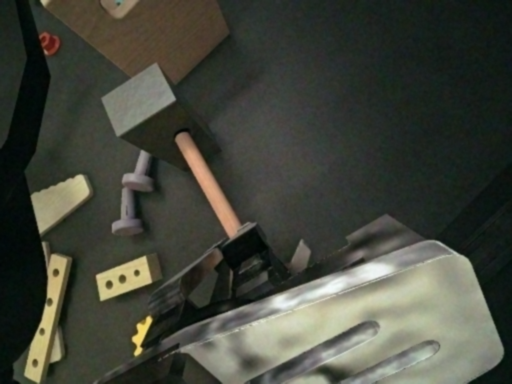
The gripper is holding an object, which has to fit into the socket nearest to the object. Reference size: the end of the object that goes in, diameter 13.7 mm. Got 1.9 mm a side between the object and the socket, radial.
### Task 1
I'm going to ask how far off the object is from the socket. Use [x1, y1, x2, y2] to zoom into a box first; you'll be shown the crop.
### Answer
[140, 120, 240, 220]
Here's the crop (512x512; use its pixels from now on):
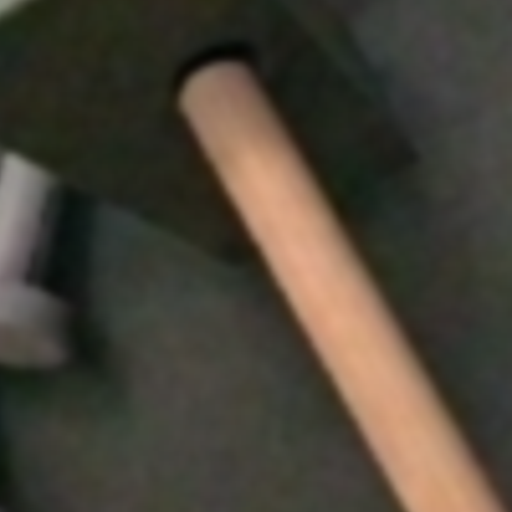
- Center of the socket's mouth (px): (222, 77)
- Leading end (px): (214, 83)
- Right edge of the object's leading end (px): (250, 66)
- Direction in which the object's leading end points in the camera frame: [-0.51, -0.84, 0.18]
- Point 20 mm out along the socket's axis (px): (269, 169)
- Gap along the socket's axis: 2.0 mm
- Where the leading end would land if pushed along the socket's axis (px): (210, 74)
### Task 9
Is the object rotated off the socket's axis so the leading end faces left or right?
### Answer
Left
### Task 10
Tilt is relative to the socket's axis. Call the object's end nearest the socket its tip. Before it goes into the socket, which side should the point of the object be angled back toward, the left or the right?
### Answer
It should be angled back toward the right.
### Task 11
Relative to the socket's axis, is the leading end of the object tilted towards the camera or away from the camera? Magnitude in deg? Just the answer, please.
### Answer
2.4° towards
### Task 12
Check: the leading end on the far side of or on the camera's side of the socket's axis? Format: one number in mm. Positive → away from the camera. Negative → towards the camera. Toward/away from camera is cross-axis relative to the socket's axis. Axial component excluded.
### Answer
-2.0
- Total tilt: 3.5°
